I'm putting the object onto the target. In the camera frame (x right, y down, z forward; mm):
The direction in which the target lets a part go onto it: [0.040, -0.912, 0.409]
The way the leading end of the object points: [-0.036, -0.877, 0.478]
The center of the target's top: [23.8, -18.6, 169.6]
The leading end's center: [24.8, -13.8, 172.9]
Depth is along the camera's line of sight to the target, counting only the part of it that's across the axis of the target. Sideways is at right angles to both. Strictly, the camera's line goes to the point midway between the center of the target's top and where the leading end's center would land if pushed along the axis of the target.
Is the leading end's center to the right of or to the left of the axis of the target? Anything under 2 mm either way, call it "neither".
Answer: neither
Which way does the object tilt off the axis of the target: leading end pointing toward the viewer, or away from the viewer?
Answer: away
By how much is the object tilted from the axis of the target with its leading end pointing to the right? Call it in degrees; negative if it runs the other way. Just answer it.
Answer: -4.9
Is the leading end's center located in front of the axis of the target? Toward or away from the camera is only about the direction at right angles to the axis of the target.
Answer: no
